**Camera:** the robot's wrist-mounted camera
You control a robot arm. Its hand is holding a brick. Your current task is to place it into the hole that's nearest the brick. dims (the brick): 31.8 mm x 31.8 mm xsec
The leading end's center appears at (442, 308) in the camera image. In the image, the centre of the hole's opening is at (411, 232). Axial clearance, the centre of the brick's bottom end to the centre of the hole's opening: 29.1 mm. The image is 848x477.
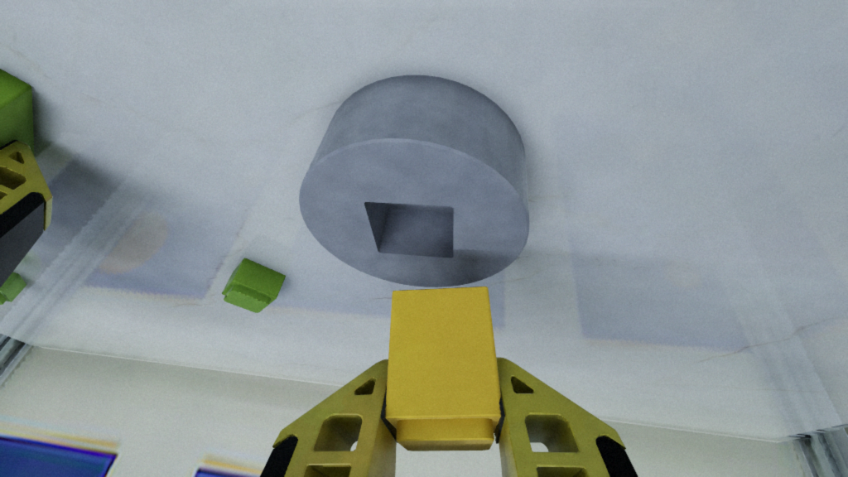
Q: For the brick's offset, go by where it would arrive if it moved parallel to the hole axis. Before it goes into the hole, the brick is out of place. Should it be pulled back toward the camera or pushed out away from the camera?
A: Pulled back
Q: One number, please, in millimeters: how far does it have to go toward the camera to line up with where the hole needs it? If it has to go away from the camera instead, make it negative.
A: +4 mm
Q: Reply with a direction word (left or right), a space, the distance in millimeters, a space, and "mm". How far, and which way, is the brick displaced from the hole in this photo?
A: right 16 mm
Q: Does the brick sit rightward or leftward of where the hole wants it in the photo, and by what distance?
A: Rightward, 16 mm
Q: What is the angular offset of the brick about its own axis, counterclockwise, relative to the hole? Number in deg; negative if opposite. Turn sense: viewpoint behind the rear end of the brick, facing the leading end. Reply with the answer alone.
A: +1.7
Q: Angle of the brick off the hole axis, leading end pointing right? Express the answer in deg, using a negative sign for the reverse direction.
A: -7.5
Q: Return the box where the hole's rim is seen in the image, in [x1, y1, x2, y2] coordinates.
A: [363, 201, 453, 258]
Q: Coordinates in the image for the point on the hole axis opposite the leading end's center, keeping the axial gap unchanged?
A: (399, 296)
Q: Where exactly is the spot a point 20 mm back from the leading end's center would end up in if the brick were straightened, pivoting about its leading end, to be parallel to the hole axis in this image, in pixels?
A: (436, 363)
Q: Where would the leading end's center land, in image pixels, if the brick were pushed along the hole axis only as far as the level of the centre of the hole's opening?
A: (449, 244)
